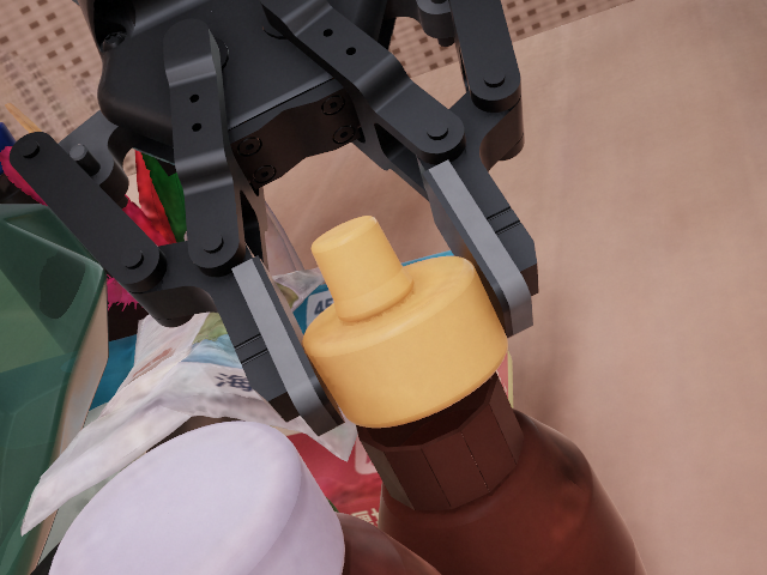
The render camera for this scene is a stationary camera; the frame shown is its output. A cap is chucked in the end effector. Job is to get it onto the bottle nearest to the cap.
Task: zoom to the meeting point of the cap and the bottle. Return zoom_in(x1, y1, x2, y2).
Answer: zoom_in(270, 160, 610, 500)
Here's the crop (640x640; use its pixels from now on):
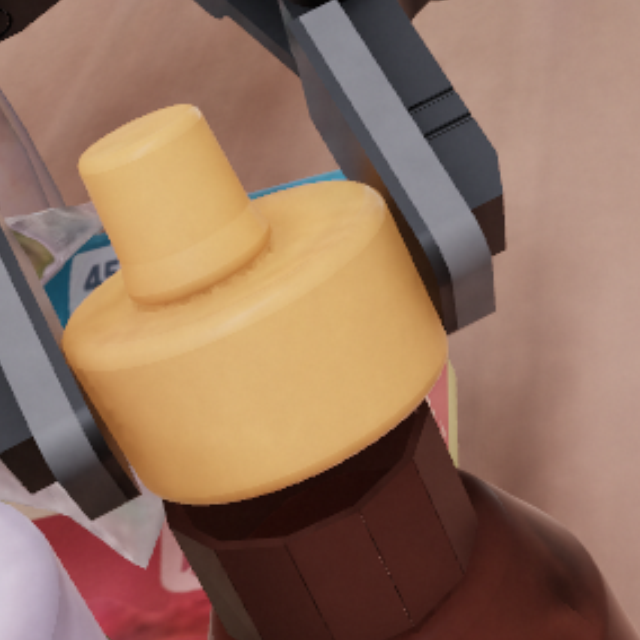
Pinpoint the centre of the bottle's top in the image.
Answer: (290, 445)
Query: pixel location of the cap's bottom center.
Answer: (296, 412)
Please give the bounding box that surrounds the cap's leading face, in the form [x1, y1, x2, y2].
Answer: [145, 324, 452, 511]
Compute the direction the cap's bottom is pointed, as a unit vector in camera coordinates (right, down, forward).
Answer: [0.42, 0.87, 0.26]
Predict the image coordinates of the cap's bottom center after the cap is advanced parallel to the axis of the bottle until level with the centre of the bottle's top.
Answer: (313, 448)
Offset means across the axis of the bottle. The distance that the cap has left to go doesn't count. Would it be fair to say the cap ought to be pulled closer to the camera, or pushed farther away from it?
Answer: pushed
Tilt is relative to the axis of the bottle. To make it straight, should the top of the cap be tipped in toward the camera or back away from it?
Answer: It should be tipped 12 degrees in toward the camera.
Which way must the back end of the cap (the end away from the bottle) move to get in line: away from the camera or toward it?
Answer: Toward it
